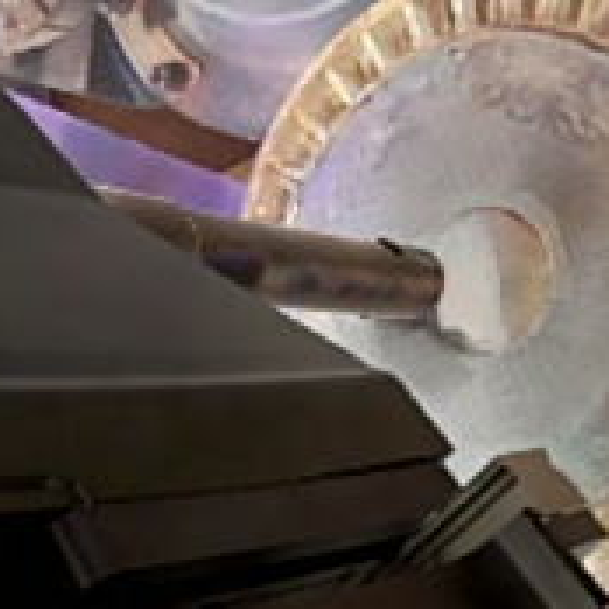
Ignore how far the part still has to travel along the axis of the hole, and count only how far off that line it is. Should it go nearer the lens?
Yes

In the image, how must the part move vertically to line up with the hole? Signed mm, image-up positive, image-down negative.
+2.0 mm

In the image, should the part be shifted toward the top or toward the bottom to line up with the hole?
Toward the top

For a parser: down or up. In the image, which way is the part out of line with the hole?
down
